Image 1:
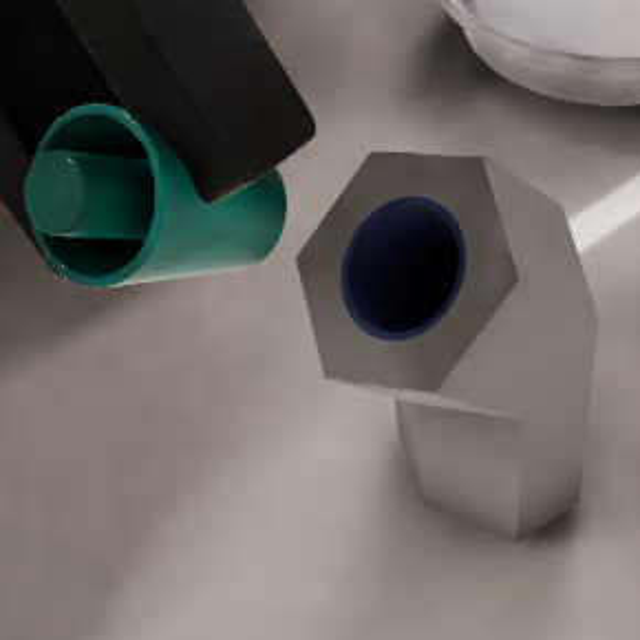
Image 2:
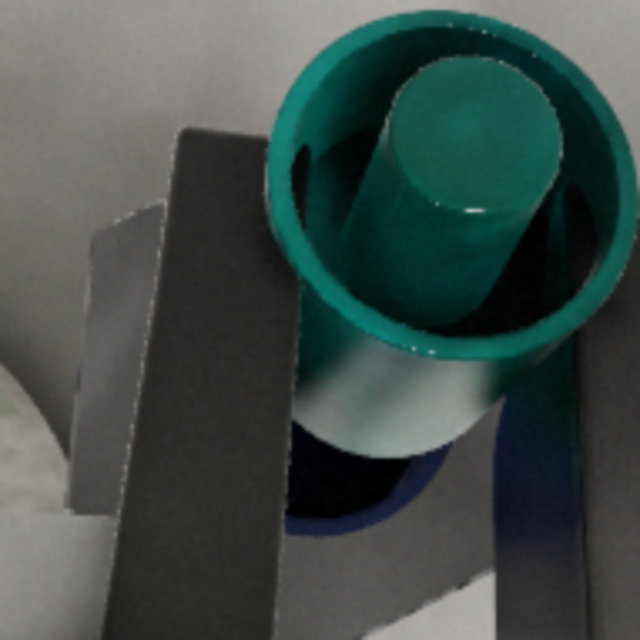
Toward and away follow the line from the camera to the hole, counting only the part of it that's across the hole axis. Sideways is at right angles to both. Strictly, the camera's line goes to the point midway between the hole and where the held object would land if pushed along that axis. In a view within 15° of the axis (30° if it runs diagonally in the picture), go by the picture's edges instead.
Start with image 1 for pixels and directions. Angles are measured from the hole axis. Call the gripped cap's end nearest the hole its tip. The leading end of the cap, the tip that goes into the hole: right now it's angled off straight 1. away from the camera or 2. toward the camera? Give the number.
1
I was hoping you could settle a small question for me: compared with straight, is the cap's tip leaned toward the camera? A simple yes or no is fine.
No
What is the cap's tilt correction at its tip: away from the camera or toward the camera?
The tip needs 6° toward the camera.
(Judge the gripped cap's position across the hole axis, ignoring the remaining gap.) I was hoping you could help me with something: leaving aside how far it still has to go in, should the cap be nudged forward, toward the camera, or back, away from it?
forward
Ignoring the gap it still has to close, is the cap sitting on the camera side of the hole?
No
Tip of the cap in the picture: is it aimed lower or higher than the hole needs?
higher
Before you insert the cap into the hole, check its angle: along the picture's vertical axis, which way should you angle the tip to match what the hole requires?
Down
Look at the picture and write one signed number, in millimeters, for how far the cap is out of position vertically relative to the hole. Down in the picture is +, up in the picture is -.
+1.1 mm
